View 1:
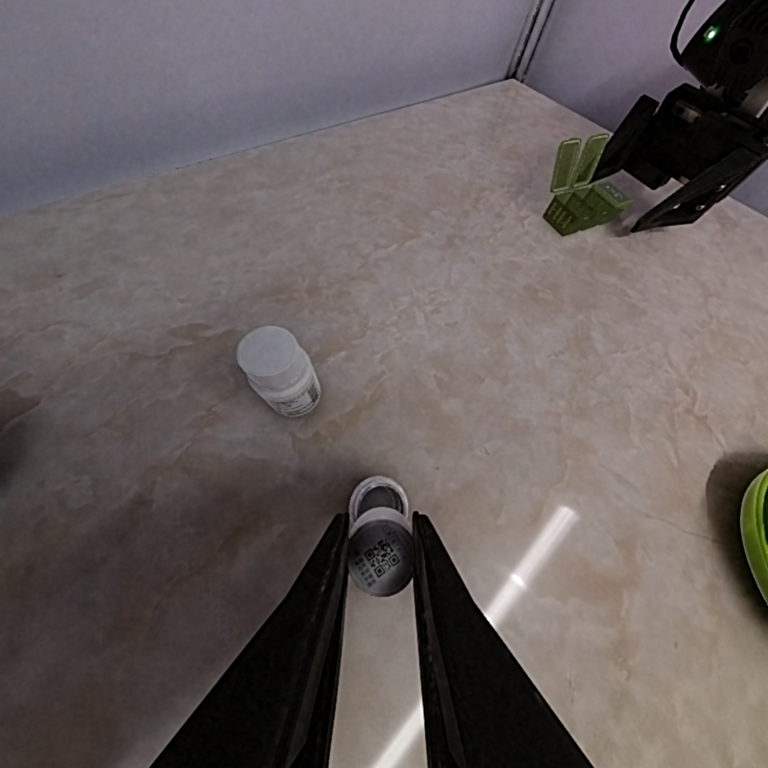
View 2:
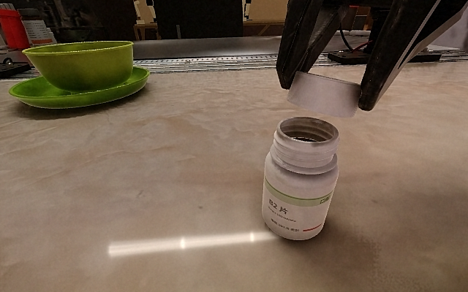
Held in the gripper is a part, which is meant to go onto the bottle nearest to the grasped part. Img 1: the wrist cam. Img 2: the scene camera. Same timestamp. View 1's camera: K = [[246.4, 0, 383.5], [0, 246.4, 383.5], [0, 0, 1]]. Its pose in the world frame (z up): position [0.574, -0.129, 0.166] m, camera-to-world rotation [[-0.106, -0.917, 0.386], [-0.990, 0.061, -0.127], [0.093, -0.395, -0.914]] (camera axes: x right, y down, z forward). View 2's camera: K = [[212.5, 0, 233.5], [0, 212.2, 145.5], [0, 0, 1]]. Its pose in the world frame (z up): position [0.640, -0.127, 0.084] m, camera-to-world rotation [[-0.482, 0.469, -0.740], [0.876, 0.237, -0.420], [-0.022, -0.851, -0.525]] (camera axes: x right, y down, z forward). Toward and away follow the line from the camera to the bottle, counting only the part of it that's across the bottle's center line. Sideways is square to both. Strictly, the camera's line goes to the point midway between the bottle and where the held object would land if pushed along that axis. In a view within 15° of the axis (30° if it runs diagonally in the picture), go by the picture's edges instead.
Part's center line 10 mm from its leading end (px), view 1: (382, 555)
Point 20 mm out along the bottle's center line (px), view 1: (386, 514)
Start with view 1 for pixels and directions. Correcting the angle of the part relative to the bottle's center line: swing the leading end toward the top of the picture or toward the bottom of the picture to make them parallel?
Down
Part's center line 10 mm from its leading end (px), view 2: (327, 81)
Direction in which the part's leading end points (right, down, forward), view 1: [0.01, 0.17, 0.98]
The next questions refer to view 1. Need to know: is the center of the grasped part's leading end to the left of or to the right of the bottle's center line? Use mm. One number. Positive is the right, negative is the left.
-0.3
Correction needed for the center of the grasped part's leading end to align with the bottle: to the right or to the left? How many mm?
Right, 0.3 mm
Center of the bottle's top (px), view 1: (382, 510)
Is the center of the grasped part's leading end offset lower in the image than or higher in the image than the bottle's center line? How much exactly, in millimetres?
Lower, 11.1 mm
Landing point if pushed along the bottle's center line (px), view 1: (381, 540)
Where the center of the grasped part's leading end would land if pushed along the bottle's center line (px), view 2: (316, 117)
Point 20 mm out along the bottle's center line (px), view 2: (316, 72)
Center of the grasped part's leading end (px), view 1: (382, 542)
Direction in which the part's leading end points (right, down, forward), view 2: [-0.19, 0.90, 0.40]
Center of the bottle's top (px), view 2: (306, 128)
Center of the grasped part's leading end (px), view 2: (318, 107)
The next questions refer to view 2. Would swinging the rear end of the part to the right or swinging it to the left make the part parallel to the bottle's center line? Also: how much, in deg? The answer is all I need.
Left, 9°
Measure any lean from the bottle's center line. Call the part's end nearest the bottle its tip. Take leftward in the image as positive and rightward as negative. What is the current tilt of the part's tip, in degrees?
9°
